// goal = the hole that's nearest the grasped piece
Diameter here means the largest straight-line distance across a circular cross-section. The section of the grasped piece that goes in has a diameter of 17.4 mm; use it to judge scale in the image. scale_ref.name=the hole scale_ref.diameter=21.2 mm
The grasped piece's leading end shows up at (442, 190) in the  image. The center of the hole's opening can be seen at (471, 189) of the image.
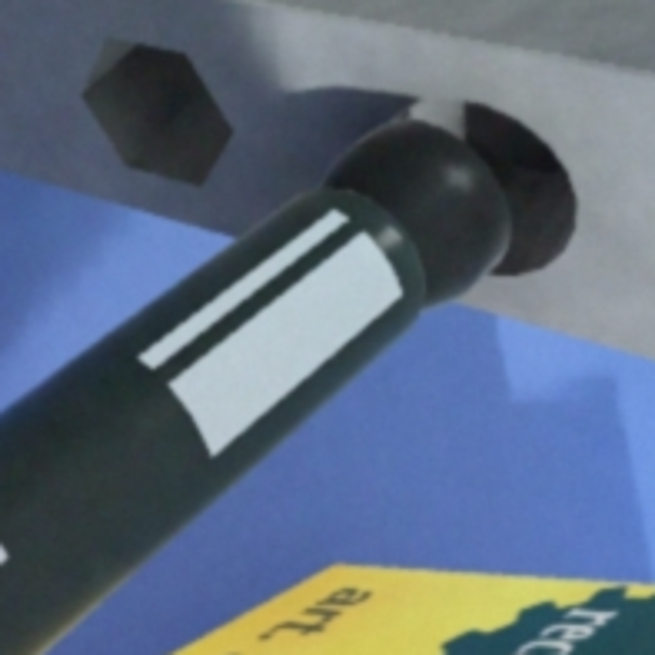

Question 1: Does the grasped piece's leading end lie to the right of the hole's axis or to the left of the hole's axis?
Left
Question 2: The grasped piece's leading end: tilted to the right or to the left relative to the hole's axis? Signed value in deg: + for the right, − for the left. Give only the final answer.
11
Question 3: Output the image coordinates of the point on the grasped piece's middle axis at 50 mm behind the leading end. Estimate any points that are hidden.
(83, 477)
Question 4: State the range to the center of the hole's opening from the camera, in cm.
14.5 cm
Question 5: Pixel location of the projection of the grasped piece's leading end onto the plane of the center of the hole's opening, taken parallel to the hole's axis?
(456, 171)
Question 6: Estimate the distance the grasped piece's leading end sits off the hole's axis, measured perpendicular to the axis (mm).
2.4 mm
